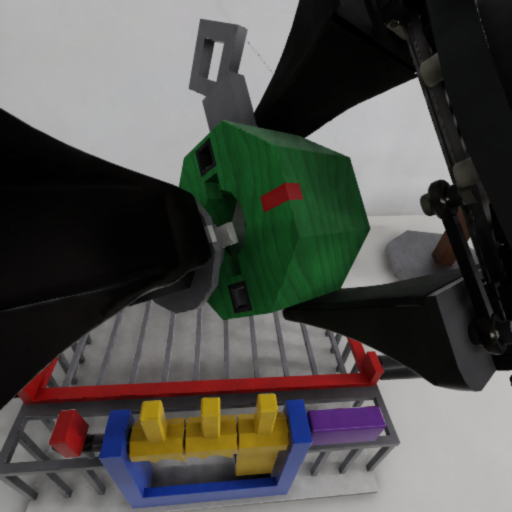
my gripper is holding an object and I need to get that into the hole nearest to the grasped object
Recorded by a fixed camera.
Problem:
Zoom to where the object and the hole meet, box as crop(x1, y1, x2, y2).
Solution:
crop(70, 130, 340, 400)
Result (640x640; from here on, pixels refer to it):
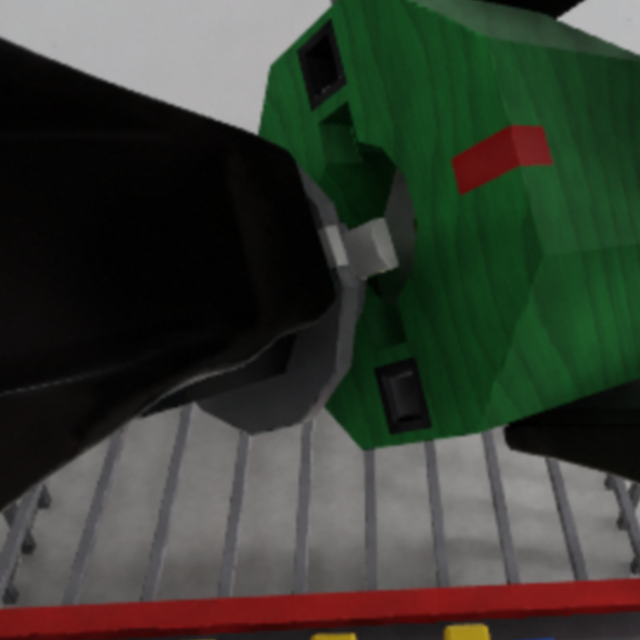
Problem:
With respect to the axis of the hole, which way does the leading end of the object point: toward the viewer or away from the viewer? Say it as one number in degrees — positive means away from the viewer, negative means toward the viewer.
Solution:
12.2
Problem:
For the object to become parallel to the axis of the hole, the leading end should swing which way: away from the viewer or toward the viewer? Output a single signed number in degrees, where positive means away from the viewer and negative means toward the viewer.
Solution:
-12.2
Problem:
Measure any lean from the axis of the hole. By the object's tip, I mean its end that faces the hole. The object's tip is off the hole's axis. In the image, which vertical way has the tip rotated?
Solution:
Up
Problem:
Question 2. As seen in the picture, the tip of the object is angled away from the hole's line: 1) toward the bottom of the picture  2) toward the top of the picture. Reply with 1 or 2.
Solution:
2
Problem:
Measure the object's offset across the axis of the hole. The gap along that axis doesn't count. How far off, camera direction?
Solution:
7 mm too far from the camera.
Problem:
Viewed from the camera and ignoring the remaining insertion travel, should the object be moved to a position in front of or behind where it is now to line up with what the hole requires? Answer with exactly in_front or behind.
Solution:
in_front
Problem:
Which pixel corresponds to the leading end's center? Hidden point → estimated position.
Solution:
(314, 275)
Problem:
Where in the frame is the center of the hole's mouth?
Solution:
(361, 227)
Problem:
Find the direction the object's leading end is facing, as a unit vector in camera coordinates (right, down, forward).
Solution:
[0.57, -0.15, 0.81]
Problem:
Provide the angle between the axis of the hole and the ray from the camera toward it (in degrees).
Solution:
53.2
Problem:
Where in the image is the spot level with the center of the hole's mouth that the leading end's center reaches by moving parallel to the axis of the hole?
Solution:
(339, 272)
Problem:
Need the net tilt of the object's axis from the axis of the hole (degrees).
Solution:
12.4
